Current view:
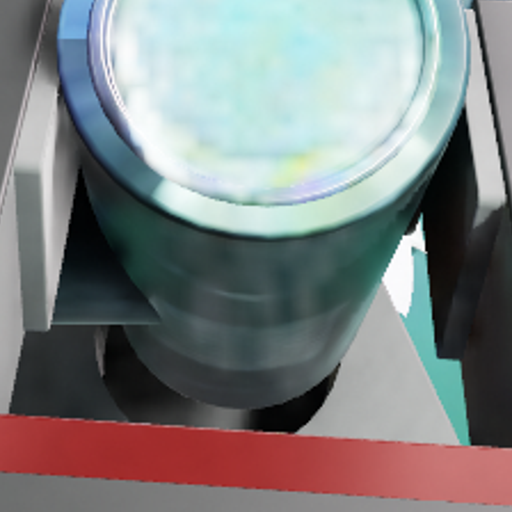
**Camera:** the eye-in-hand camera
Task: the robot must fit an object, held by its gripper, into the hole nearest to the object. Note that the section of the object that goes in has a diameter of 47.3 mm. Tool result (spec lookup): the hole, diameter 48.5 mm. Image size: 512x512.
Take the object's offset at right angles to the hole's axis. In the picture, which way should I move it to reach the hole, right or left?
left

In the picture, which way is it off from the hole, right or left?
right

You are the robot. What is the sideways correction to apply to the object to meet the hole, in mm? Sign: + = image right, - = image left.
-3.8 mm

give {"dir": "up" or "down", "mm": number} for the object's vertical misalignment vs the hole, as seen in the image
{"dir": "up", "mm": 7.0}
